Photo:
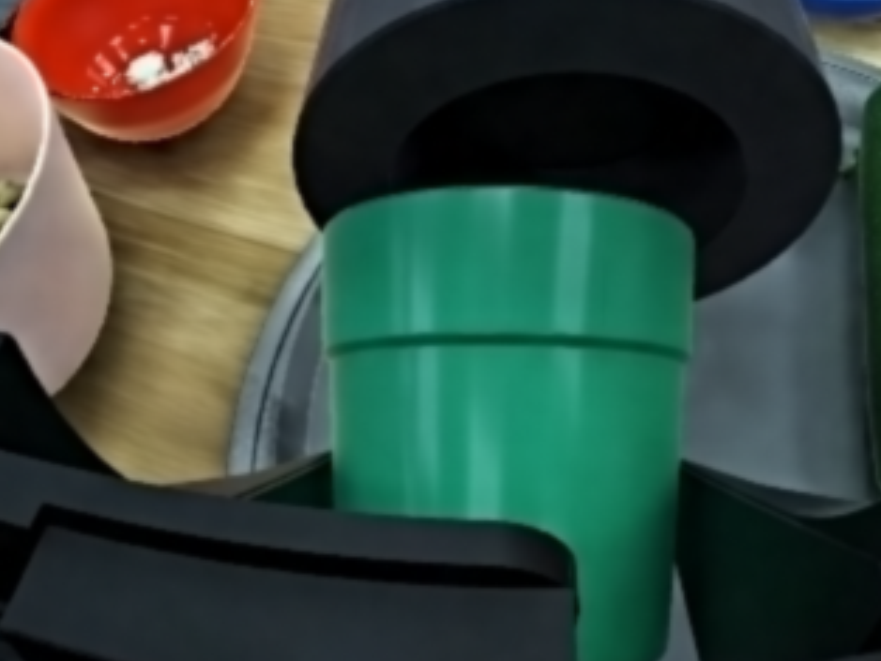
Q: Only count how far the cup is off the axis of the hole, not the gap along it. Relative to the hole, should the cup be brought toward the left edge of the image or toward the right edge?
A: It should be brought toward the right edge.
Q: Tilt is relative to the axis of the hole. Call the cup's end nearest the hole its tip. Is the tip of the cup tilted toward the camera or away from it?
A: toward
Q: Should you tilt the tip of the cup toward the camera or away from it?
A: away
